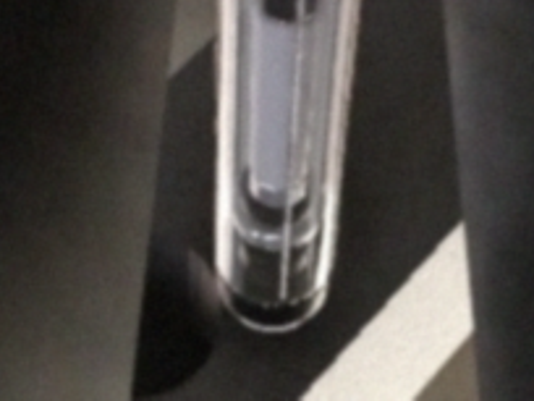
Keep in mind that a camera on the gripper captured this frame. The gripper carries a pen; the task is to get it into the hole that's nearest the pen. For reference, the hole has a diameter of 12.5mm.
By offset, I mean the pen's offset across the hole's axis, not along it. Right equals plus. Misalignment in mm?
10.0 mm
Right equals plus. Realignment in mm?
-10.0 mm
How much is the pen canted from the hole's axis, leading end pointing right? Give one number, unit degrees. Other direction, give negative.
1
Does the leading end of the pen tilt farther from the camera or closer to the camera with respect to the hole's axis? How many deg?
closer, 5 deg
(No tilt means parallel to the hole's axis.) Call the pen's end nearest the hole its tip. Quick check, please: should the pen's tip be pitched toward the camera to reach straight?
No
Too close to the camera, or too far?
Too far.
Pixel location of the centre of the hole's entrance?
[136, 313]
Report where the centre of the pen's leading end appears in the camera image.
[272, 285]
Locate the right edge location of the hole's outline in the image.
[221, 314]
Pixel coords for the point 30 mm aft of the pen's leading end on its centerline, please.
[285, 53]
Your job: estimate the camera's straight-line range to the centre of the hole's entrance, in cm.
15.0 cm
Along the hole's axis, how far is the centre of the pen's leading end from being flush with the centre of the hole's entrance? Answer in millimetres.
1.8 mm
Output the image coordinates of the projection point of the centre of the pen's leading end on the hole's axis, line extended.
[136, 303]
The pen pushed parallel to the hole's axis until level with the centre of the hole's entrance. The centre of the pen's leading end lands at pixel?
[271, 294]
